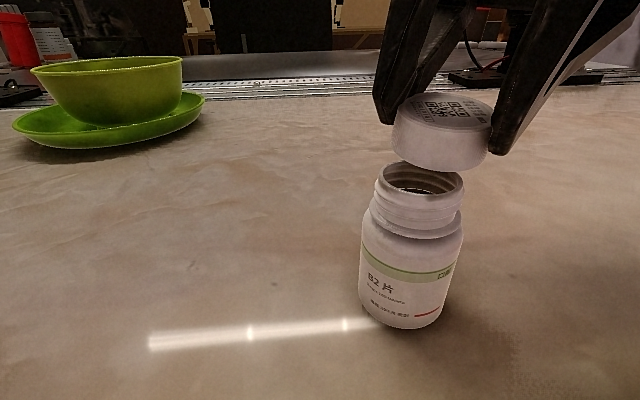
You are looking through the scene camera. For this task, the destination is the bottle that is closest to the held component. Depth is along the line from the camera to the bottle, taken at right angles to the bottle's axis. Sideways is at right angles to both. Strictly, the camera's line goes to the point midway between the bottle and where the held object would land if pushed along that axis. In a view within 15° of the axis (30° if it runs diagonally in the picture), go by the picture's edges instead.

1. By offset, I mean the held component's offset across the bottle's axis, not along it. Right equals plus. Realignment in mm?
-2.8 mm
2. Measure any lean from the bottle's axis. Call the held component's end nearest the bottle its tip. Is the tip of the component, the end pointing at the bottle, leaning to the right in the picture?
No
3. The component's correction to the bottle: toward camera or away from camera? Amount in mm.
Toward camera, 10.7 mm.
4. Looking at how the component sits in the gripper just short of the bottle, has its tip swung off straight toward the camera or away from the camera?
Its tip has swung 7° away from the camera.
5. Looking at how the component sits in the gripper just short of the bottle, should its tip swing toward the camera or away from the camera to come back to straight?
Its tip should swing 7° toward the camera.
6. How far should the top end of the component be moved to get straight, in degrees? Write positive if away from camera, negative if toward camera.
+7°
